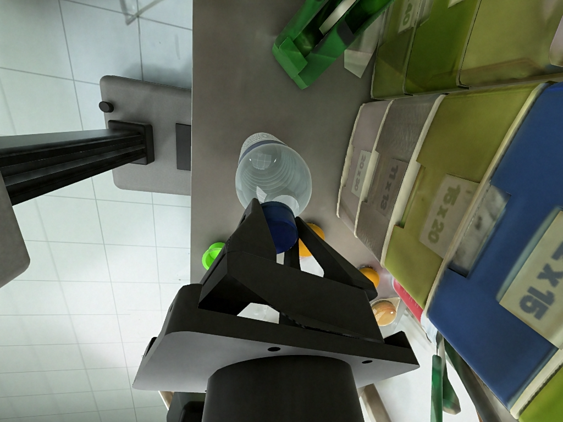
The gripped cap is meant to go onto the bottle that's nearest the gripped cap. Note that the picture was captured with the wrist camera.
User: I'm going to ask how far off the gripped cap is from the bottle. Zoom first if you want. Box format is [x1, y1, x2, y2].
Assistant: [200, 170, 320, 290]
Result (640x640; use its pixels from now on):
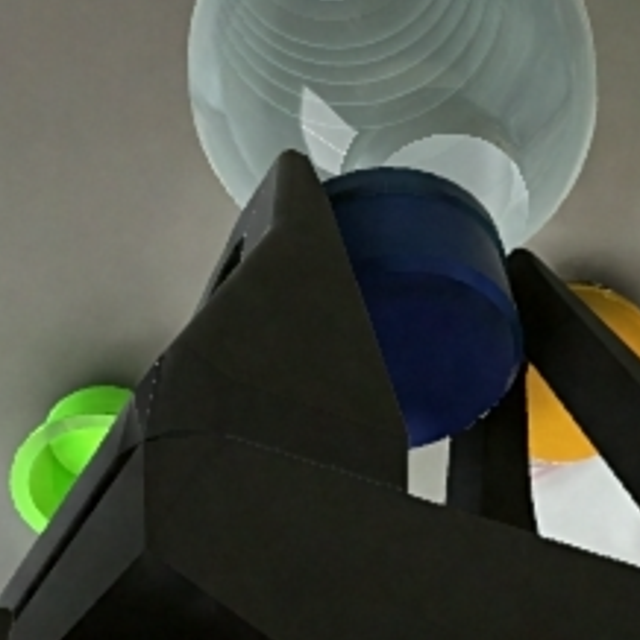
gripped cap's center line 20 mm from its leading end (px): [397, 366]
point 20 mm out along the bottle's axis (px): [468, 267]
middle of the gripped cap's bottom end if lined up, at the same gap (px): [464, 257]
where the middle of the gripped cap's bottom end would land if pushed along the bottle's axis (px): [370, 226]
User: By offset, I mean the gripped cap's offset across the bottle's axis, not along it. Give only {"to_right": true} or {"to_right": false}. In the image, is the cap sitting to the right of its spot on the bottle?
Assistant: {"to_right": false}
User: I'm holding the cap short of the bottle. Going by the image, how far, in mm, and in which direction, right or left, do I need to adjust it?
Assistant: 11.9 mm, right
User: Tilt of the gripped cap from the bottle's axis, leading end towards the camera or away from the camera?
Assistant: towards
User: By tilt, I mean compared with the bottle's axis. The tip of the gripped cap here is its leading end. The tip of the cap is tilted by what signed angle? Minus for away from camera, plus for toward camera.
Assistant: +11°
